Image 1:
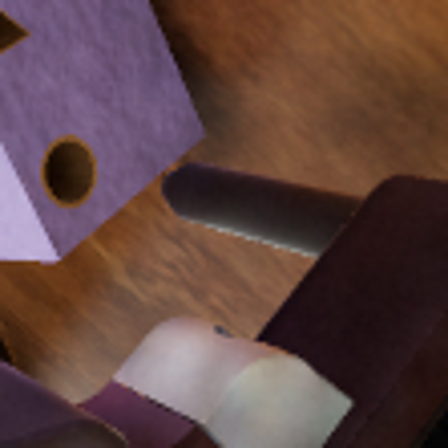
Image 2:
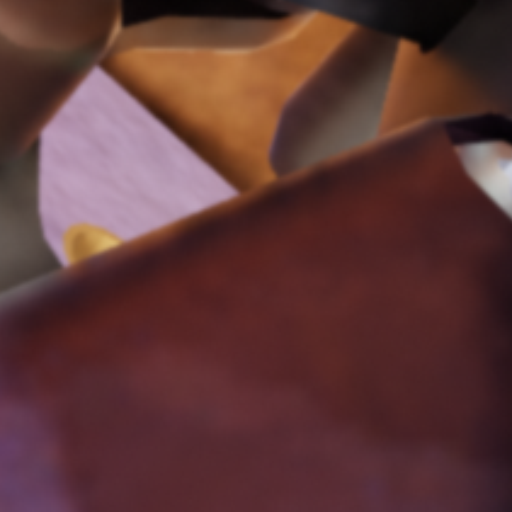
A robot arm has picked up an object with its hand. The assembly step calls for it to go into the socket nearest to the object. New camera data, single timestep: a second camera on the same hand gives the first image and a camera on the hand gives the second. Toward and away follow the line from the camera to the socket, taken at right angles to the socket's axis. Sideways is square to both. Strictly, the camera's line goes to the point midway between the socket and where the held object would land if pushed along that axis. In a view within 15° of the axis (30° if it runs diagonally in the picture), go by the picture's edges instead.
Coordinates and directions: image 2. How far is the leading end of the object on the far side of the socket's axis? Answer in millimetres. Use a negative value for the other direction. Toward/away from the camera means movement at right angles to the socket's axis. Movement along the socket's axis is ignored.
4.6
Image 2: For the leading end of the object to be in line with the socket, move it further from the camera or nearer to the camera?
nearer
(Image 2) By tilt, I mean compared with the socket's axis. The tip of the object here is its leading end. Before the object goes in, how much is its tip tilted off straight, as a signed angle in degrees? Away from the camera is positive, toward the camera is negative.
+15°
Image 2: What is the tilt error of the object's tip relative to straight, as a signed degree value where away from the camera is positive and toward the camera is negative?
+15°
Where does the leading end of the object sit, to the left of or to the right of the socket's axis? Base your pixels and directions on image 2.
right
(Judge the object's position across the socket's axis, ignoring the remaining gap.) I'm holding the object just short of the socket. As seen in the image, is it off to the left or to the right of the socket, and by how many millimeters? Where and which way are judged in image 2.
To the right, 5.4 mm
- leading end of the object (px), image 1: [176, 187]
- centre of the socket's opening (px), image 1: [69, 171]
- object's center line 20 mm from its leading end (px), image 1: [252, 206]
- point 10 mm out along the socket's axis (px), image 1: [112, 171]
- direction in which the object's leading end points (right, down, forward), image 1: [-0.55, -0.11, 0.83]
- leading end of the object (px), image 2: [293, 167]
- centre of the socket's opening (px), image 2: [115, 273]
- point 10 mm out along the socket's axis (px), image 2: [184, 195]
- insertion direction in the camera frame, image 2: [-0.60, 0.75, 0.28]
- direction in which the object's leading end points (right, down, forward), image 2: [-0.51, 0.69, 0.52]
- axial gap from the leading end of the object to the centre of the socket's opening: 16.9 mm
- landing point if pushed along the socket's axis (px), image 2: [177, 297]
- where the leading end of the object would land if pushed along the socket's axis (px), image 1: [102, 187]
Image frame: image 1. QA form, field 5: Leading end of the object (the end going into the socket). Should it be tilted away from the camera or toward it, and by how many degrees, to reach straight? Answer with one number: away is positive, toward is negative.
-13°
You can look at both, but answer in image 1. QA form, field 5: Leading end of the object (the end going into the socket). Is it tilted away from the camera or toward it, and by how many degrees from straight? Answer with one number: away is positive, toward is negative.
13°
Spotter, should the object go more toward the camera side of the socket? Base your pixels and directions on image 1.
Yes
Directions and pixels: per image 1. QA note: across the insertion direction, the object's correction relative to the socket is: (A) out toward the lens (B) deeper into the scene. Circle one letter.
A
